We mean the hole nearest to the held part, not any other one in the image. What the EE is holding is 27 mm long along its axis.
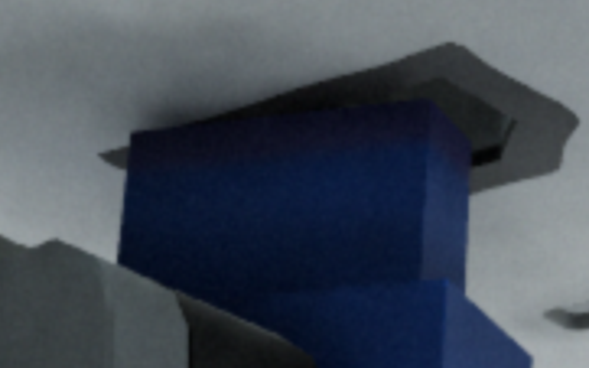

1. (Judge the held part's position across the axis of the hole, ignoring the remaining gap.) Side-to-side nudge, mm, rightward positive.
2.7 mm

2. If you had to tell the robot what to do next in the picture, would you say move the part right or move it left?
I'd say move it right.

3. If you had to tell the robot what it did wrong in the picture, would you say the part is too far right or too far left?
I'd say it's too far left.

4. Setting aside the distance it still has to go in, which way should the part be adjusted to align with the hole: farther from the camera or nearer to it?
Farther

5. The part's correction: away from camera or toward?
Away from the camera.

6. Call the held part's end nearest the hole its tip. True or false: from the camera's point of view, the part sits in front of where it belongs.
True

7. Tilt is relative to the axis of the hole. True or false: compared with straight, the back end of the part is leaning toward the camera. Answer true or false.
false

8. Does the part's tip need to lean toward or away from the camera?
It needs to lean away from the camera.

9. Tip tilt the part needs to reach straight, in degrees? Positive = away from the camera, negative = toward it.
+2°
